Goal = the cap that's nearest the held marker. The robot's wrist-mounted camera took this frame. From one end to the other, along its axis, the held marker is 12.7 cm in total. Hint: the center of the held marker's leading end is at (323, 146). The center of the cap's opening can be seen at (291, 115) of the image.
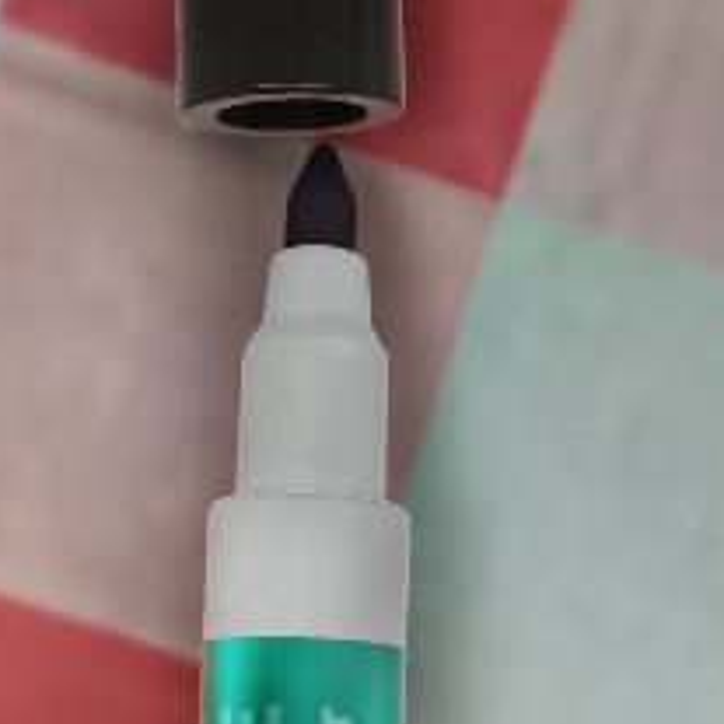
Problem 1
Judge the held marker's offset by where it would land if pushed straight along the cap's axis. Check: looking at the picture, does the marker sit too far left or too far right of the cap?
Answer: Too far right
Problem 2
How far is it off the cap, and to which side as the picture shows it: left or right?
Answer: 2 mm to the right
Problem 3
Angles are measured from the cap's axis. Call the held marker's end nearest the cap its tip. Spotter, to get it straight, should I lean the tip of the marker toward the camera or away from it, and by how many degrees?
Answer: Toward the camera, 9°
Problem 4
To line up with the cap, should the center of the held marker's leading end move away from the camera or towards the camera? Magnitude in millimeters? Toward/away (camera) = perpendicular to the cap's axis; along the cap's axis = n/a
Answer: 0 mm
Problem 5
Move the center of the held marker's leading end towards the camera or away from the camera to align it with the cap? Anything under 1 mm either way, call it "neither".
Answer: neither
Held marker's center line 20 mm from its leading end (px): (313, 423)
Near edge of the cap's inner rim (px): (291, 99)
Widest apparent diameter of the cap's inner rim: 151 px
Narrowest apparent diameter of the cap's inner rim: 30 px
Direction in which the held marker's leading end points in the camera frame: [0.04, -1.00, -0.02]
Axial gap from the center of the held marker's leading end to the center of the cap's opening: 2 mm
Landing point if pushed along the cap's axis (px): (323, 114)
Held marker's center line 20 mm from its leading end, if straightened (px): (329, 428)
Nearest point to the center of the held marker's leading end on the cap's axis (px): (292, 146)
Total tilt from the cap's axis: 10°
